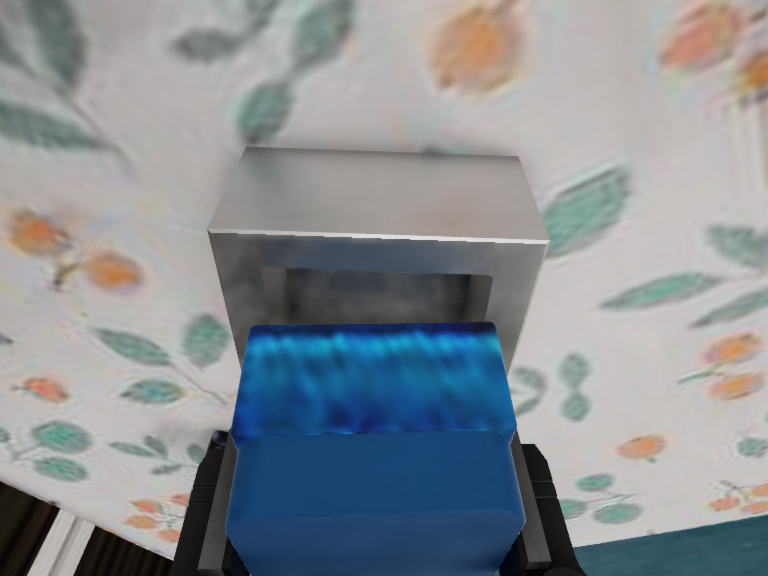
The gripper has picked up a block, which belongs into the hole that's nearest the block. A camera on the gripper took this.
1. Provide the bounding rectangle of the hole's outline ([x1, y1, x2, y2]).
[260, 266, 494, 411]
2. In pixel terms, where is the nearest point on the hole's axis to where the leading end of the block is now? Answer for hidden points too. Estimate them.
(374,385)
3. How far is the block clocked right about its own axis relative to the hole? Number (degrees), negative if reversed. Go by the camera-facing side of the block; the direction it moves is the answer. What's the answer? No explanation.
-1
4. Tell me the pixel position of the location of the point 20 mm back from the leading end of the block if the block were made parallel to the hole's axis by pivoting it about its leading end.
(371,446)
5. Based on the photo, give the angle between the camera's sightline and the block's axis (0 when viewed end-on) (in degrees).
57
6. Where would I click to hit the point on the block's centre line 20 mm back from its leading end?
(375,449)
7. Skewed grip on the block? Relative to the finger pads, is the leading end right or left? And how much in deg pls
0 degrees
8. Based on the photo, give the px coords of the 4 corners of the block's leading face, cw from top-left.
(249,321), (496,317), (465,435), (281,439)
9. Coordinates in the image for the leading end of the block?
(373,387)
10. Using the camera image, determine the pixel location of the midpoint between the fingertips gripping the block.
(374,445)
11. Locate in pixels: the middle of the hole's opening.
(375,348)
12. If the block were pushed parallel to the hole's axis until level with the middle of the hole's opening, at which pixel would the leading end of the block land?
(375,350)
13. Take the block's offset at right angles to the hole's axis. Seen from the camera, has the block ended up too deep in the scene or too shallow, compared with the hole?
Too deep
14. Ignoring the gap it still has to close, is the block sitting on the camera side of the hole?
No
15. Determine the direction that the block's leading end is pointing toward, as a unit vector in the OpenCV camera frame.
[-0.03, -0.72, 0.69]
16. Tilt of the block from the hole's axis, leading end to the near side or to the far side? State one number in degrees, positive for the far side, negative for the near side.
-5
